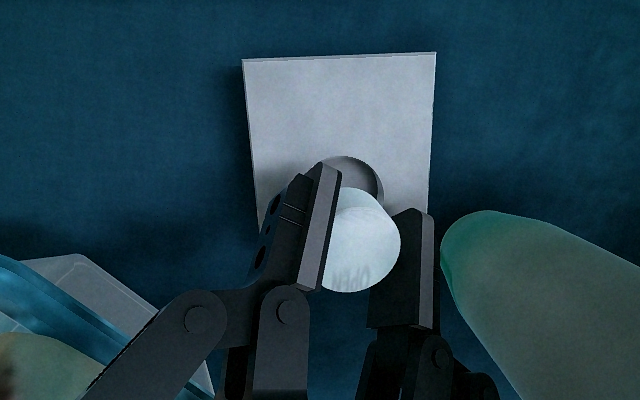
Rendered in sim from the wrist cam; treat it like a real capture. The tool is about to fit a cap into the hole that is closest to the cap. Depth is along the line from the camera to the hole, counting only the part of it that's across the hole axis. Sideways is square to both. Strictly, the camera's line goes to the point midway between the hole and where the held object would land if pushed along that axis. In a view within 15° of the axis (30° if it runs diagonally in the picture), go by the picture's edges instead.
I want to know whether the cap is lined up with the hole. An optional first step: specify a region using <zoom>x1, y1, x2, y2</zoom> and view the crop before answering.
<zoom>270, 130, 450, 310</zoom>
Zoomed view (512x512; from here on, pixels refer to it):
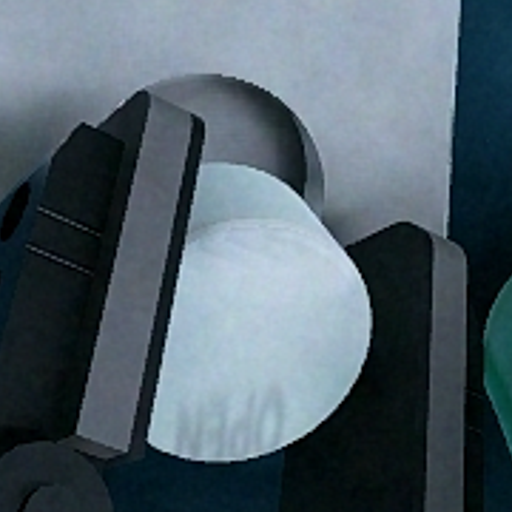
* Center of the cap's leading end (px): (203, 279)
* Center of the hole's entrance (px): (198, 200)
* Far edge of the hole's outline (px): (241, 308)
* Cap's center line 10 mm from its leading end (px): (226, 321)
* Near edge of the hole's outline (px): (151, 84)
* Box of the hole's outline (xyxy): [70, 74, 324, 317]
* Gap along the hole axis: 12.2 mm
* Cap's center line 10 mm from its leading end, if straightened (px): (216, 314)
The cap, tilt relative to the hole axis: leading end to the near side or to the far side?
Near side
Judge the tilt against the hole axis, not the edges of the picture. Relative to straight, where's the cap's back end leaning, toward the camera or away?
It's leaning away from the camera.
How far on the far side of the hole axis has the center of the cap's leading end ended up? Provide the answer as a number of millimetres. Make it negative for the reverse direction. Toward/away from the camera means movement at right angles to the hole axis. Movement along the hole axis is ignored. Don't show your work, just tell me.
5.3
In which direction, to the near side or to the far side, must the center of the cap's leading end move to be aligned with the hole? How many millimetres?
5.3 mm to the near side
